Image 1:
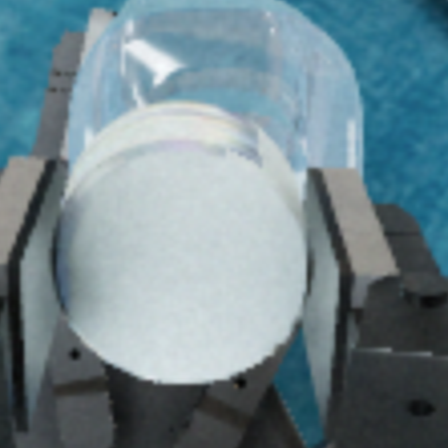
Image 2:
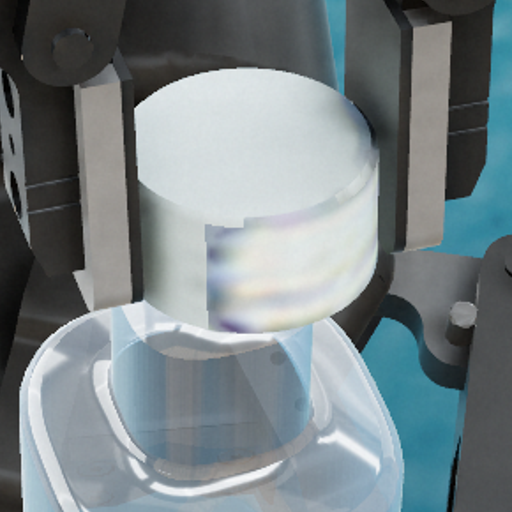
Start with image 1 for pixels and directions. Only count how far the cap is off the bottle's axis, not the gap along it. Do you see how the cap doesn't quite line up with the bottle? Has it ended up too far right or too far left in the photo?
It's ended up too far left.

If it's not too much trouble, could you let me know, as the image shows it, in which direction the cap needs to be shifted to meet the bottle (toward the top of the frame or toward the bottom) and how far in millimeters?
Toward the top of the frame, 2 mm

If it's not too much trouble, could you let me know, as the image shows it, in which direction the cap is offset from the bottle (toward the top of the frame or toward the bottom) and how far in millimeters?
Toward the bottom of the frame, 2 mm

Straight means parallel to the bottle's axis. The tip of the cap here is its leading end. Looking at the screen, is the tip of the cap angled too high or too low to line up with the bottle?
Too high
